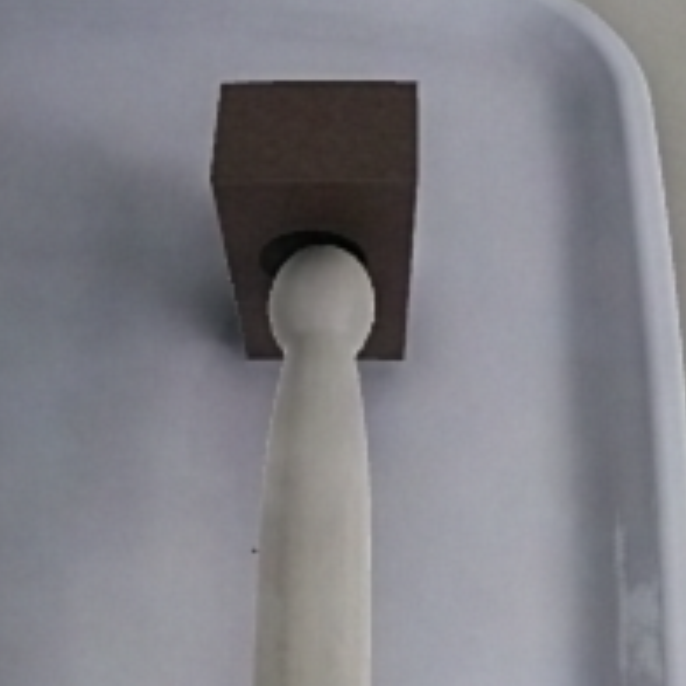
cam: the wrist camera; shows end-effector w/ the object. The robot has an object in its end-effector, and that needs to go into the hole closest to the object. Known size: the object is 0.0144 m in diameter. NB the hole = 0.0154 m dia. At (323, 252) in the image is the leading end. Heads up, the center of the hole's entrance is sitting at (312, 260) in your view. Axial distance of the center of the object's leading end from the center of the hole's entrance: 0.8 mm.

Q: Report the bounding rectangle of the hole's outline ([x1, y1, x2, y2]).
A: [259, 230, 366, 288]

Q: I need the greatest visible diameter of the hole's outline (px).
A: 107 px

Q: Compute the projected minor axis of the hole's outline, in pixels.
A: 58 px

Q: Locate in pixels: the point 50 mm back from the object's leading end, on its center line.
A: (313, 571)

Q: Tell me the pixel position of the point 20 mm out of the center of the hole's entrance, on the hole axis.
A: (307, 377)

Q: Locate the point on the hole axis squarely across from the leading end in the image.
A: (312, 264)

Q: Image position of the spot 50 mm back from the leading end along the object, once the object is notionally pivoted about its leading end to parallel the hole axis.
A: (312, 579)

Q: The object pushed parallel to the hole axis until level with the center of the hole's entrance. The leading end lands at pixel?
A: (323, 248)

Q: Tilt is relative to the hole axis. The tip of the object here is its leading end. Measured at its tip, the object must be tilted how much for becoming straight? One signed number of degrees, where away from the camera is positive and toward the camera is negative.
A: -3.5°

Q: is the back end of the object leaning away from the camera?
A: no

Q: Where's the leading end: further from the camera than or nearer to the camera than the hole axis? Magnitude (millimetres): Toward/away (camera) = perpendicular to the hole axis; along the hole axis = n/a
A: Nearer, 3.2 mm
